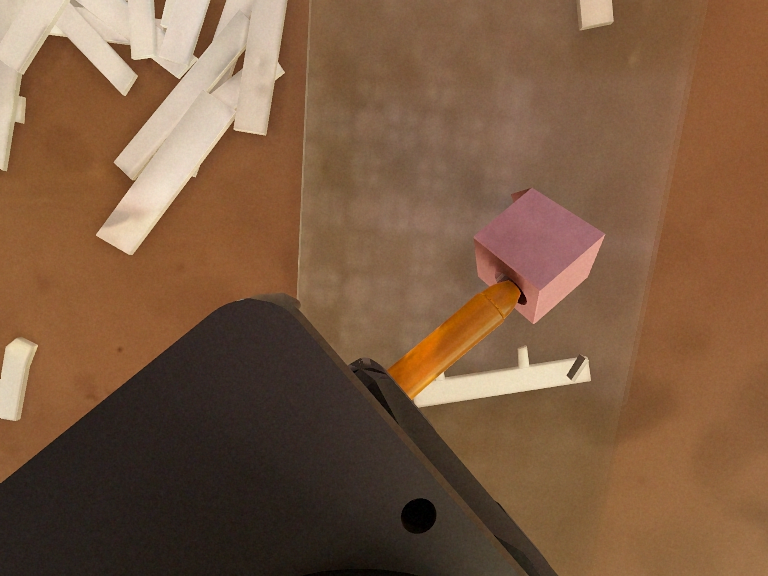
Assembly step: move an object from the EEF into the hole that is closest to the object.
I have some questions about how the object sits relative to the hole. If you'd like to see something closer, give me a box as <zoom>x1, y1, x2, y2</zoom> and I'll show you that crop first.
<zoom>390, 190, 600, 400</zoom>
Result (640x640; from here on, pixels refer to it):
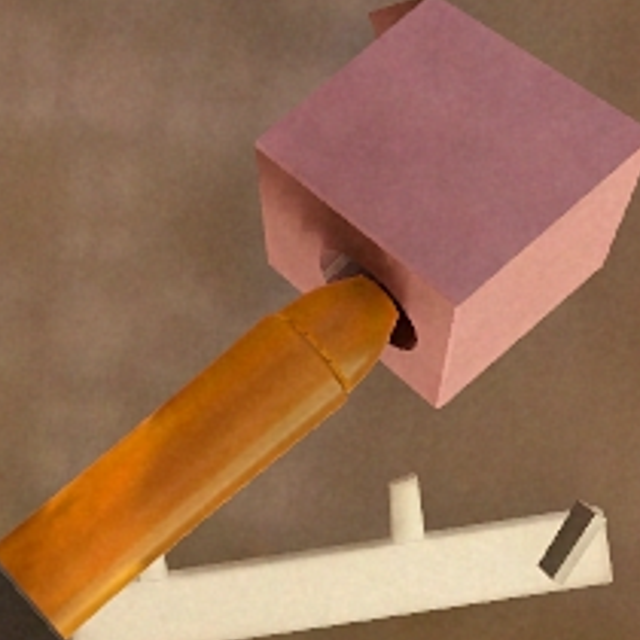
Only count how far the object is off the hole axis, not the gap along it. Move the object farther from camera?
Yes
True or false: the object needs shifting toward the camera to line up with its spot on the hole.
False
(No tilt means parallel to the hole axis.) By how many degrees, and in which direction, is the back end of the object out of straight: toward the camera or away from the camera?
5°, away from the camera
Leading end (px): [379, 295]
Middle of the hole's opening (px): [366, 300]
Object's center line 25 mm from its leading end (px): [220, 430]
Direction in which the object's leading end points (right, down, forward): [0.76, -0.64, 0.01]
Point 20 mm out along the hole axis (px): [249, 401]
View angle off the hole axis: 71°
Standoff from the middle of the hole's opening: 1.4 mm
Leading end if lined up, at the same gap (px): [358, 307]
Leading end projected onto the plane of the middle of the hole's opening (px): [387, 288]
